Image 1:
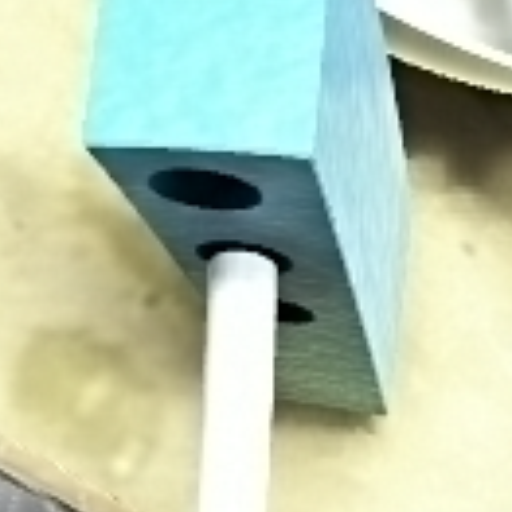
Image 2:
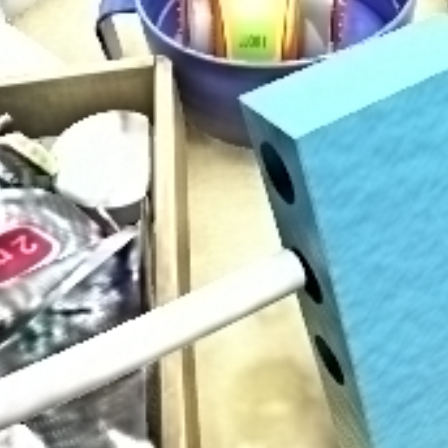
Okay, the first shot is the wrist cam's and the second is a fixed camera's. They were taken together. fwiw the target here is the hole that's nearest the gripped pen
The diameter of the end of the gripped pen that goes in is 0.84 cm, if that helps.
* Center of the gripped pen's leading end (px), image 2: (295, 267)
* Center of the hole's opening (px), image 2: (306, 275)
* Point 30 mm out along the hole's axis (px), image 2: (167, 344)
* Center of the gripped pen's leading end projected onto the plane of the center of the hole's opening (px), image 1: (244, 249)
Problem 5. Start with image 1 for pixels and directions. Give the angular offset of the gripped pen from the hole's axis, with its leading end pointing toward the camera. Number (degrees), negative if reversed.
-5.5
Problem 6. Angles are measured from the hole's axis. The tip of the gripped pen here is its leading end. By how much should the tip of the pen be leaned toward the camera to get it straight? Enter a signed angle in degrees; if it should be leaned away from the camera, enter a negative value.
5.5°
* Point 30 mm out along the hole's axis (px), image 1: (217, 467)
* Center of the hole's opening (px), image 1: (244, 258)
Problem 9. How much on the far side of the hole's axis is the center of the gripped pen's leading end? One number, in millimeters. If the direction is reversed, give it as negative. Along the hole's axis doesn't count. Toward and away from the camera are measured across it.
-3.5
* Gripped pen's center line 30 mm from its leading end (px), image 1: (232, 475)
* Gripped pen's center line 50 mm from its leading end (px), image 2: (53, 381)
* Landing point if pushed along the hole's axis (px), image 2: (303, 263)
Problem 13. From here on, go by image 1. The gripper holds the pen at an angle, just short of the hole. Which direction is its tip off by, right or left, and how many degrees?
Left, 4.1 degrees
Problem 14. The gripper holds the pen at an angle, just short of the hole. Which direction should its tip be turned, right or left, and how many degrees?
Right, 4.1 degrees
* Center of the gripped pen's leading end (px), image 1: (242, 262)
